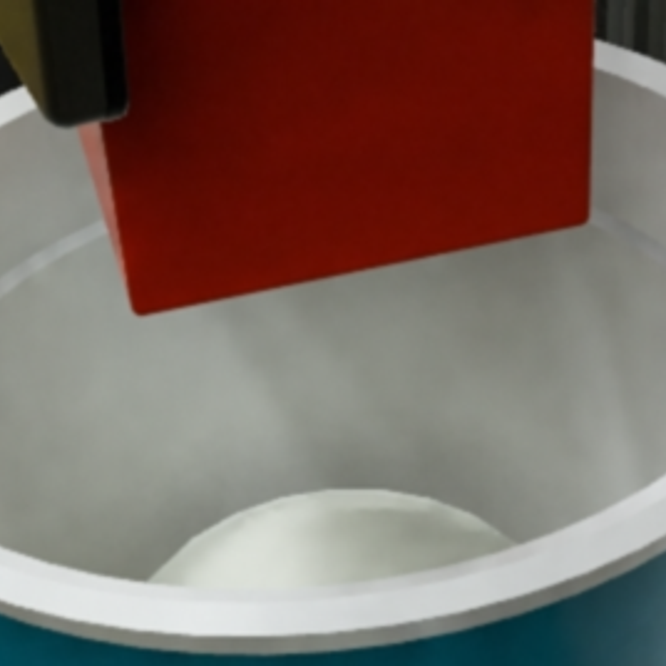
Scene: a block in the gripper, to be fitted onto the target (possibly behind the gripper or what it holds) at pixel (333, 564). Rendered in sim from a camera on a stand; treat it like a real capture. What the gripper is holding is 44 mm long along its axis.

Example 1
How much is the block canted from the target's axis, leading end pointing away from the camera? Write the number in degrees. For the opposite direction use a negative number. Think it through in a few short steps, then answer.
If it were straight, the block would be seen about 60° from end-on
It's seen about 60° from end-on
Its top leans 60 - 60 = 0°
Answer: 0

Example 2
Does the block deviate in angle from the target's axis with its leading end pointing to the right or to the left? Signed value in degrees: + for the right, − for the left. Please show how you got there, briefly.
Leading end at (310, 162)
10 mm back along its center line: (302, 73)
If it were straight, that would be at (301, 74)
The difference has a component of 0.7 px to the right
At about 10.19 px/mm, that's 0.7 / 10.19 = 0.1 mm
Its top leans asin(0.1 / 10) = 1° that way, so its leading end points to the left
Answer: -1

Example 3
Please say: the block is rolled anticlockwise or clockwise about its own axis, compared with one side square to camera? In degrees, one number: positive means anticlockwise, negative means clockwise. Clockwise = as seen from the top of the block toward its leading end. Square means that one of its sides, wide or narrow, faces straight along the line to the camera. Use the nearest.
11

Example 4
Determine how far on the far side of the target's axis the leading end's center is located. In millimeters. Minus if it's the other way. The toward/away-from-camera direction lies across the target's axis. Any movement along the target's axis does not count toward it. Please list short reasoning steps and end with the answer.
Leading end at (310, 162), target at (333, 564)
Gap along the axis ≈ 41.3 mm
Pushed straight on, it lands at (340, 472)
Its miss has a component of 91.1 px further from the camera
Scale that way ≈ 5.86 px/mm
Offset = 91.1 / 5.86 = 15.5 mm
Answer: 15.5
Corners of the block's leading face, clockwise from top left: (70, 108), (452, 34), (593, 227), (134, 322)
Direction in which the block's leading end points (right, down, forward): [0.11, 0.78, 0.62]
